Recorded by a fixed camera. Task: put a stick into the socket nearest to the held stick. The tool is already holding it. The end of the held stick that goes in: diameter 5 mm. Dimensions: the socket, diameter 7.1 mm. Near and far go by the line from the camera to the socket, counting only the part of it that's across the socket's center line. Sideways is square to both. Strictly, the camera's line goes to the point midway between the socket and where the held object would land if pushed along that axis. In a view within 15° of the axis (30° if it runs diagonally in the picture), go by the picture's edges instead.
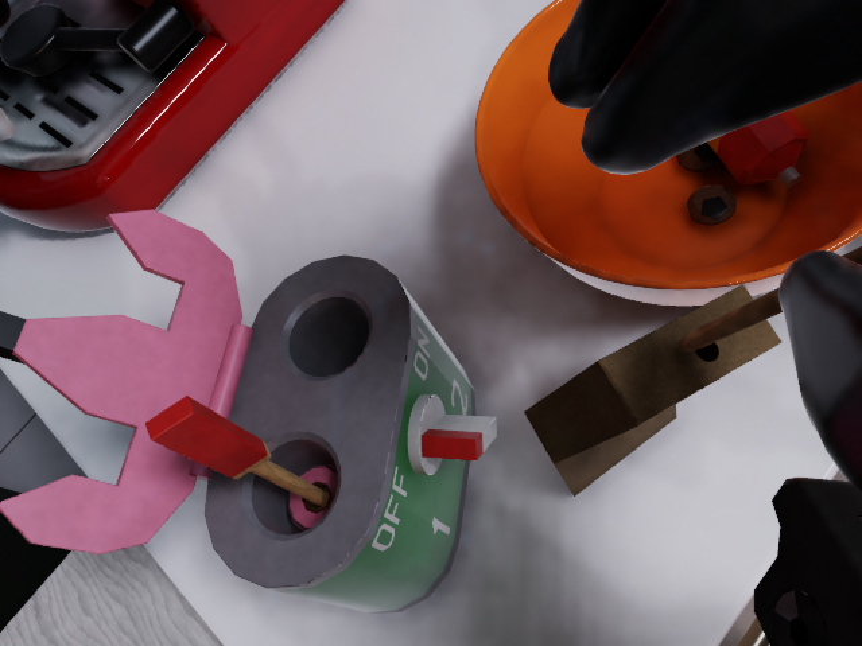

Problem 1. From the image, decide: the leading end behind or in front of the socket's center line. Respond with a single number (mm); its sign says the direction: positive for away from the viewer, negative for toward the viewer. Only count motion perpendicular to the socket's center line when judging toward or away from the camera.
-8
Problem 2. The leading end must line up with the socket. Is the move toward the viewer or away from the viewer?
away
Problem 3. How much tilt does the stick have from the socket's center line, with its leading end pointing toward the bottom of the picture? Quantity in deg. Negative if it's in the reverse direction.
-3
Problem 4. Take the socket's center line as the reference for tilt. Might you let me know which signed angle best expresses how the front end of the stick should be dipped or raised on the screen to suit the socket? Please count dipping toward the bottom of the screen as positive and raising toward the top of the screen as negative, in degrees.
+3°
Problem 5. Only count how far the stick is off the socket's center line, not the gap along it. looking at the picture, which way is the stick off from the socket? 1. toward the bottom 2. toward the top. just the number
2
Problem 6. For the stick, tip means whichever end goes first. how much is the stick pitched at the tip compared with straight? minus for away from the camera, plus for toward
-3°
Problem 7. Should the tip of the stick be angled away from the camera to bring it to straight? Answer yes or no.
no
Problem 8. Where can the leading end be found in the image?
[680, 347]
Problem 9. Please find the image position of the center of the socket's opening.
[706, 349]
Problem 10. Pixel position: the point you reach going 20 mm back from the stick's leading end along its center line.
[724, 326]
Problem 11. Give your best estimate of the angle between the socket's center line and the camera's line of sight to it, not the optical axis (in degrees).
38°
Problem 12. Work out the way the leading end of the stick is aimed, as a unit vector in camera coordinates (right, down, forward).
[-0.20, 0.28, 0.94]
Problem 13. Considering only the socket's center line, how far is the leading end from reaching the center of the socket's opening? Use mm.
1 mm
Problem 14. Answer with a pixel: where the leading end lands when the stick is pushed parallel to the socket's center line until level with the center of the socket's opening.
[678, 348]
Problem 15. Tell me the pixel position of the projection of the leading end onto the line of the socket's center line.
[709, 348]
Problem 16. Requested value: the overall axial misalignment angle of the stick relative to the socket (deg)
4°
